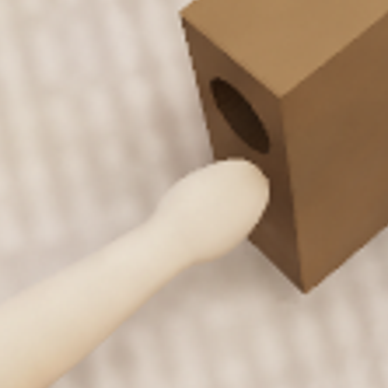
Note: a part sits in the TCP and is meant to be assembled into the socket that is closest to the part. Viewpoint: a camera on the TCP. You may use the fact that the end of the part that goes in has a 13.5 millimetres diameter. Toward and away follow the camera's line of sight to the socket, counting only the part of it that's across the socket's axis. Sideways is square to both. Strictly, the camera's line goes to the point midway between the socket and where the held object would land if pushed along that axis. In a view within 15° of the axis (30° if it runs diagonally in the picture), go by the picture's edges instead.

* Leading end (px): (259, 173)
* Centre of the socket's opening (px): (240, 116)
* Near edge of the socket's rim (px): (251, 105)
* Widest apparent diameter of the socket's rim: 92 px
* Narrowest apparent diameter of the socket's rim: 29 px
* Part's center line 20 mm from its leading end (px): (159, 250)
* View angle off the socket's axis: 71.7 deg
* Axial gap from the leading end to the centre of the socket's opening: 2.5 mm
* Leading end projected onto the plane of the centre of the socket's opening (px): (272, 164)
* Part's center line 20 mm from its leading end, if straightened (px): (158, 250)
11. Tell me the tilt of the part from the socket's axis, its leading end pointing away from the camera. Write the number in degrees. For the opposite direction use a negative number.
0.6
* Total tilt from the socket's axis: 0.6 deg
